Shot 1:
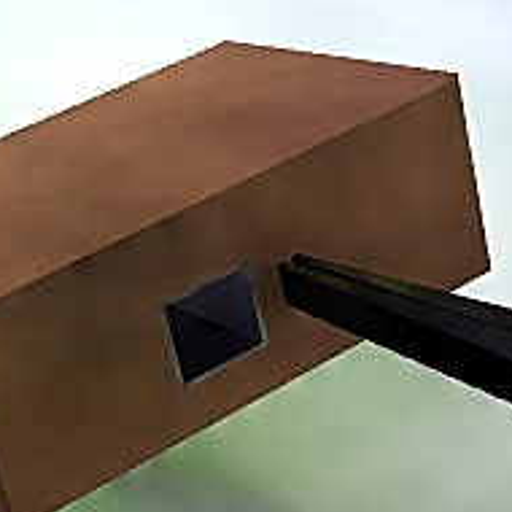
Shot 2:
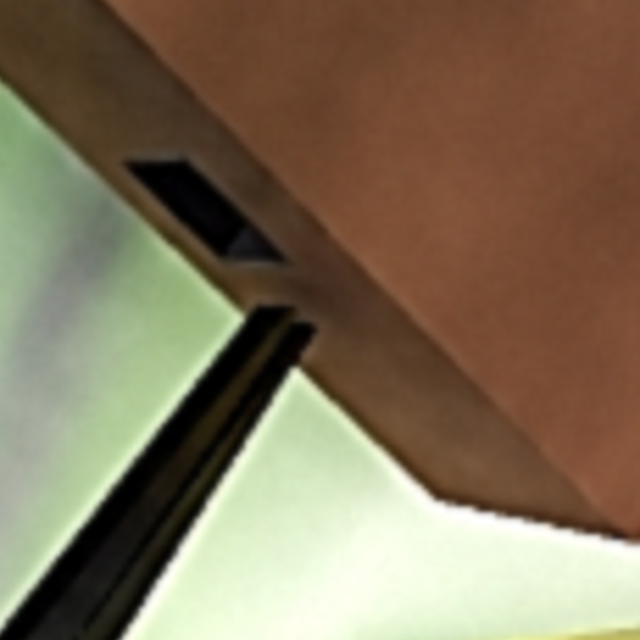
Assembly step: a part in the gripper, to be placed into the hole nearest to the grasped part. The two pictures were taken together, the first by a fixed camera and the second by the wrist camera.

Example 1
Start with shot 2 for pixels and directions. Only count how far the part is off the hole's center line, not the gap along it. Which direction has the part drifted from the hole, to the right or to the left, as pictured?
It has drifted to the right.
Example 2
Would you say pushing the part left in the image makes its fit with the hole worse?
No
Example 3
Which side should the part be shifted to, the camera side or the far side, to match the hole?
The camera side, 2.6 mm.
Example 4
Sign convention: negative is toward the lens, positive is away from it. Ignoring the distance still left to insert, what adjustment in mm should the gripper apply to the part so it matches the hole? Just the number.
-2.6
